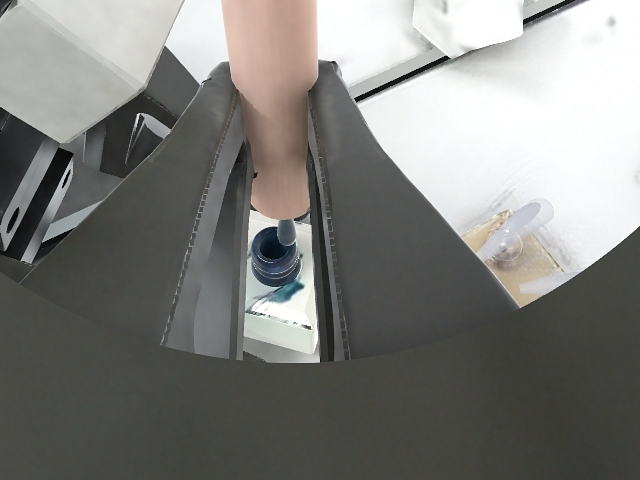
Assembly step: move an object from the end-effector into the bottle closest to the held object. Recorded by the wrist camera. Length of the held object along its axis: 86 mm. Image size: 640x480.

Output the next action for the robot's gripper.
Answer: Shift the object 4 mm to the left. Then slide it straight in.
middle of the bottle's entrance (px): (273,244)
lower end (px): (287,240)
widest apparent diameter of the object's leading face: 18 px
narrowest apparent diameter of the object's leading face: 16 px
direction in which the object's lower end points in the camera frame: [-0.01, 0.44, 0.90]
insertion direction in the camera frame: [-0.01, 0.41, 0.91]
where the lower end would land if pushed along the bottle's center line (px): (287,246)
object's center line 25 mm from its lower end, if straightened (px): (283,191)
